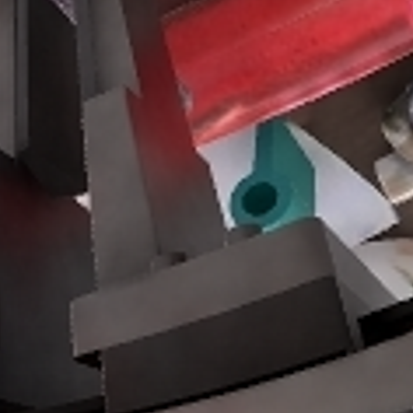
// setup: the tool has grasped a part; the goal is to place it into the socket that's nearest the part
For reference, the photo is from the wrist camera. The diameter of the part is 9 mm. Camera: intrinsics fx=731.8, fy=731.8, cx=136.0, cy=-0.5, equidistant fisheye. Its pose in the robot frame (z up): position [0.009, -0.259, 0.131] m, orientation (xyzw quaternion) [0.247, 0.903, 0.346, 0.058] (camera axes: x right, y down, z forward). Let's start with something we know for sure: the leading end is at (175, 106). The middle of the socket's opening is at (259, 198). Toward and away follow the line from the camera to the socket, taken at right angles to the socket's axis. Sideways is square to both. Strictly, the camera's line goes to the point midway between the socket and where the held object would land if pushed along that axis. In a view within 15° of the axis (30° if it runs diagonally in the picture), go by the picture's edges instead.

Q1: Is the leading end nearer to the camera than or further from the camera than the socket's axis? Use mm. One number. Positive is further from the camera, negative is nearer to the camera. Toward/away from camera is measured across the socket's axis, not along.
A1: -1.7
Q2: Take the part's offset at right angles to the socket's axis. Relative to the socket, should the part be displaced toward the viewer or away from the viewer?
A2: Away from the viewer
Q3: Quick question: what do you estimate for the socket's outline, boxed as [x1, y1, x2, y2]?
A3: [242, 182, 278, 216]
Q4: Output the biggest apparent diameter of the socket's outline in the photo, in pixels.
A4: 38 px
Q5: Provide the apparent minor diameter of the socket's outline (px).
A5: 30 px
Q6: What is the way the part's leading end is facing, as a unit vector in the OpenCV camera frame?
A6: [0.50, 0.64, 0.58]
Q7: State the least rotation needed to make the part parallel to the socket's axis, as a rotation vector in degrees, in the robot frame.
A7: [-1, 0, -1]
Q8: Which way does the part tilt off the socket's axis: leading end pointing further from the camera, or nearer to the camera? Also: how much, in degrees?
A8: Unclear from this view: probably between 37.0° nearer and 4.0° further. A closer look or another angle would help.
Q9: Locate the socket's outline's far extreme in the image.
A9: (249, 187)
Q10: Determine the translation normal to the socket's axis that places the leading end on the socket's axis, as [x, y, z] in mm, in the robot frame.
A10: [-0.6, 0.0, -2.1]
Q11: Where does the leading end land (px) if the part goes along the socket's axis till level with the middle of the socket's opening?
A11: (259, 206)
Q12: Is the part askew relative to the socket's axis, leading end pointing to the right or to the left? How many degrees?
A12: Unclear from this view: somewhere between 23.0° left and 18.0° right. A closer look or another angle would help.
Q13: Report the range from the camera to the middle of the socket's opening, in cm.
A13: 19.3 cm
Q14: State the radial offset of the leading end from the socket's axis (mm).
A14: 2.2 mm
